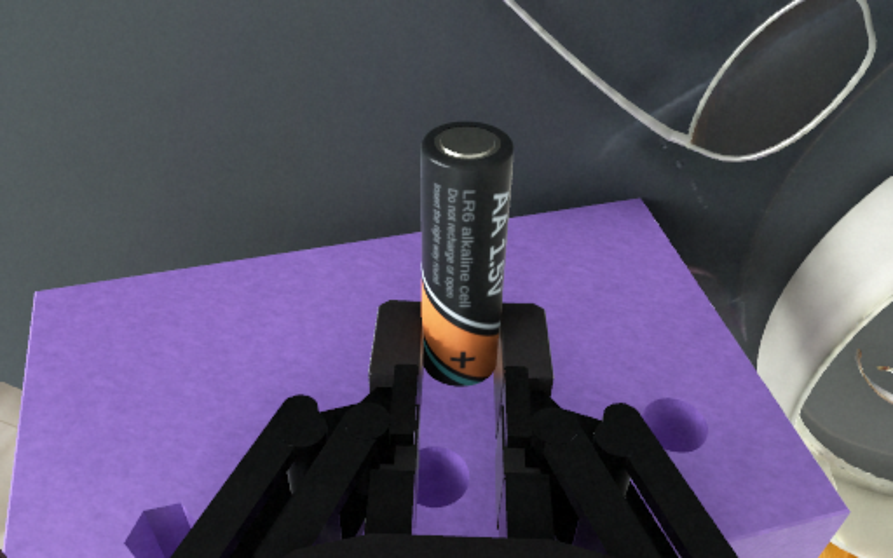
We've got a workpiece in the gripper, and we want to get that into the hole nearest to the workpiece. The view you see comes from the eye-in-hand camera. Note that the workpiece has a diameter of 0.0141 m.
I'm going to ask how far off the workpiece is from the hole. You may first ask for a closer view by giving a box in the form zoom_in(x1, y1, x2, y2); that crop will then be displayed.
zoom_in(190, 70, 640, 520)
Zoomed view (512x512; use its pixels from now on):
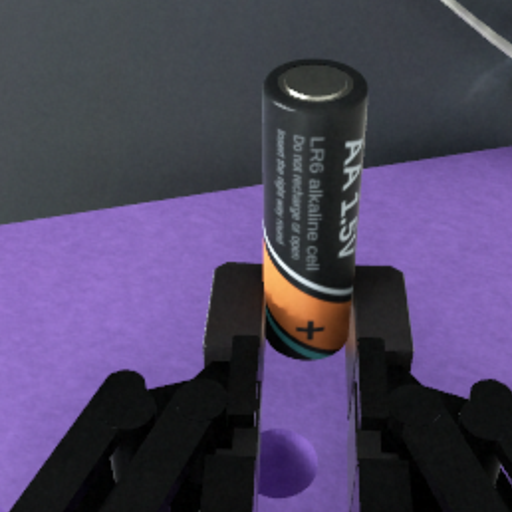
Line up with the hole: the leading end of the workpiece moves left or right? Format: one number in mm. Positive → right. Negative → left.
-4.0
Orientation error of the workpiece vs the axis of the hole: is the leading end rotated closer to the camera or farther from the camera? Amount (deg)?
5 degrees closer
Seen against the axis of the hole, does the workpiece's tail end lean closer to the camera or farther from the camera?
Farther
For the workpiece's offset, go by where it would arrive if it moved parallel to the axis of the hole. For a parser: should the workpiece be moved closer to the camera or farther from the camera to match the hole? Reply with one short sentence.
It should be moved closer to the camera.
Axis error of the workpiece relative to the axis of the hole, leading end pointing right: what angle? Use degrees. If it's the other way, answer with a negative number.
1
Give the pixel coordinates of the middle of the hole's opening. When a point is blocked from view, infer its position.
(278, 462)
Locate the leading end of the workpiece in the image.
(306, 337)
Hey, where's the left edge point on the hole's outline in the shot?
(238, 461)
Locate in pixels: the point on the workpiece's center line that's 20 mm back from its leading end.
(309, 244)
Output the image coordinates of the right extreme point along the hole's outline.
(318, 464)
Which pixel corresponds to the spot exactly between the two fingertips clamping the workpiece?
(307, 285)
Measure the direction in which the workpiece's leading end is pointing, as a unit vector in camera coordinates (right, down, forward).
[-0.02, 0.77, 0.64]
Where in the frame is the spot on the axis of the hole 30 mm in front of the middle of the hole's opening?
(280, 364)
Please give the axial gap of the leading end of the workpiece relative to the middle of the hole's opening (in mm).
33.7
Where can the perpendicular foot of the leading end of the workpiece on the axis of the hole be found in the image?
(281, 350)
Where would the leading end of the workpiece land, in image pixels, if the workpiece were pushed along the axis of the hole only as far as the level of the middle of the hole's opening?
(300, 449)
